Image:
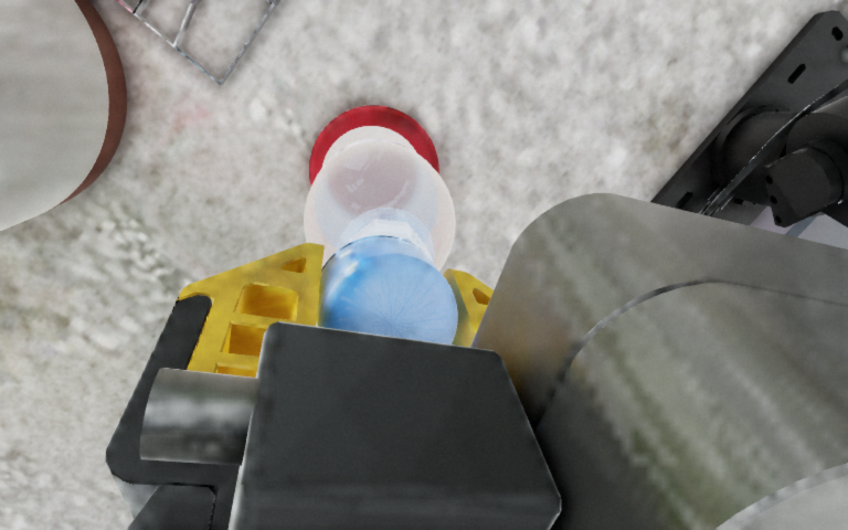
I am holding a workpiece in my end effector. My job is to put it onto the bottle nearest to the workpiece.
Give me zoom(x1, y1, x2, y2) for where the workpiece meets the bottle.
zoom(250, 190, 490, 430)
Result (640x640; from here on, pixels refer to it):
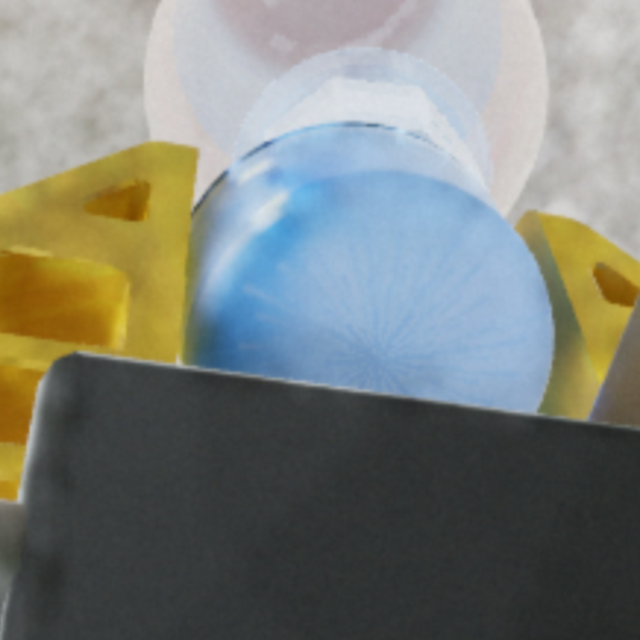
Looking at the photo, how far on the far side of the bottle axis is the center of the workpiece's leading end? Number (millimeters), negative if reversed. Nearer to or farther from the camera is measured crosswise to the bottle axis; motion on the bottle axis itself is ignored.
-2.1
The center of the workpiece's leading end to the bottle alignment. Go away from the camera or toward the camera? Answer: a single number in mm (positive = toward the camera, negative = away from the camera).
-2.1
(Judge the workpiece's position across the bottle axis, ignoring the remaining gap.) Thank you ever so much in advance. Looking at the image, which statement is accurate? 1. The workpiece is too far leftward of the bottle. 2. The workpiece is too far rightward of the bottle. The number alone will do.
1
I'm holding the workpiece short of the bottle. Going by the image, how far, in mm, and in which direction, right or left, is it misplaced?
3.6 mm, left
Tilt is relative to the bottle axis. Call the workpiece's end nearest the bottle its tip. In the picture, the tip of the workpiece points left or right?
left
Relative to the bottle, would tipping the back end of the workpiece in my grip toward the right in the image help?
No
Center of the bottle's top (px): (370, 224)
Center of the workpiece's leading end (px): (343, 287)
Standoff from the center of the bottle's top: 23.6 mm
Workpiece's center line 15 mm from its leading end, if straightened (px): (349, 351)
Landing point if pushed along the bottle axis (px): (335, 211)
